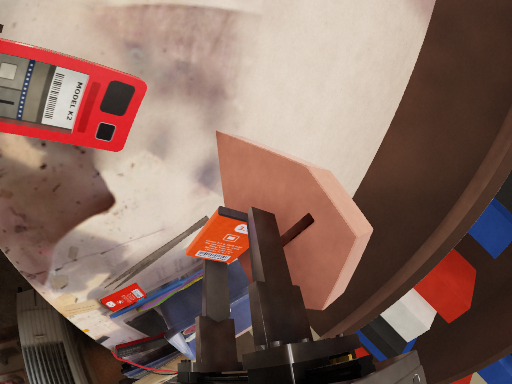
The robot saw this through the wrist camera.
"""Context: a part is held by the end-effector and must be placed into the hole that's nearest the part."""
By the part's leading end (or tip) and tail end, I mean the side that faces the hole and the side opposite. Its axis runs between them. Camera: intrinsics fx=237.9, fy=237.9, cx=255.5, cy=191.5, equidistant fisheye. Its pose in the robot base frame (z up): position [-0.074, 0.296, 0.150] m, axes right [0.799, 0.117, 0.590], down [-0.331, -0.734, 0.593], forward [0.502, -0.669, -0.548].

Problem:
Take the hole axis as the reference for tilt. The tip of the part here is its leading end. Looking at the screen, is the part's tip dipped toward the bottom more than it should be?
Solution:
Yes
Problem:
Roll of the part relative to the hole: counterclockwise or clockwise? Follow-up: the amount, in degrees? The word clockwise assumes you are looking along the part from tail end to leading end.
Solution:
clockwise, 3°
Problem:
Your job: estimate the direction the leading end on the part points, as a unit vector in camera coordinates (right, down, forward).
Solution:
[0.83, 0.28, 0.49]
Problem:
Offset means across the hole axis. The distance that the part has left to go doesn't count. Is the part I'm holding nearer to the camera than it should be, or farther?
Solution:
It's farther than it should be.
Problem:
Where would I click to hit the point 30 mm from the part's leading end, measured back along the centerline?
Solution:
[206, 235]
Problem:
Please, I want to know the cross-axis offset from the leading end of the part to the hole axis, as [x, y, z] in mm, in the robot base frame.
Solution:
[6.9, 14.7, 15.8]
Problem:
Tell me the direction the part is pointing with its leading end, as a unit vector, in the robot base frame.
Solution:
[0.81, -0.43, 0.39]
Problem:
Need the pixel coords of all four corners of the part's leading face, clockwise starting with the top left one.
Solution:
[230, 257], [272, 219], [273, 227], [230, 263]
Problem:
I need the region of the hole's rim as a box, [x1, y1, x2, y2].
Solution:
[253, 212, 315, 266]
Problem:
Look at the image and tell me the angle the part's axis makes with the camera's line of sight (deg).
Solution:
59°
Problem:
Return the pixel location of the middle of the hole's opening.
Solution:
[281, 242]
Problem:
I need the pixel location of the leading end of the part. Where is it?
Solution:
[249, 244]
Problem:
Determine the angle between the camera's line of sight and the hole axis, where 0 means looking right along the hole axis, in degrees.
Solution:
38°
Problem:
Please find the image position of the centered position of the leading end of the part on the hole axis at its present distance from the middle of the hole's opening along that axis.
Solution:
[276, 243]
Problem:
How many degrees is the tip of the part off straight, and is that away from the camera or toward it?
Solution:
12°, toward the camera
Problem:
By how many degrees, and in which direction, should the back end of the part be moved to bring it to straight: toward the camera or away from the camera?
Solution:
12°, toward the camera
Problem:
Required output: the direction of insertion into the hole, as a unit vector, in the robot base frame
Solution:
[0.91, -0.43, 0.00]
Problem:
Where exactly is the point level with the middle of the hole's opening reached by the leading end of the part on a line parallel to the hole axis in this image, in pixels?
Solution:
[253, 243]
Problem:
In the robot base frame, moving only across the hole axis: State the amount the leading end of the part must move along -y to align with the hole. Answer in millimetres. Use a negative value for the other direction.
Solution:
-14.7
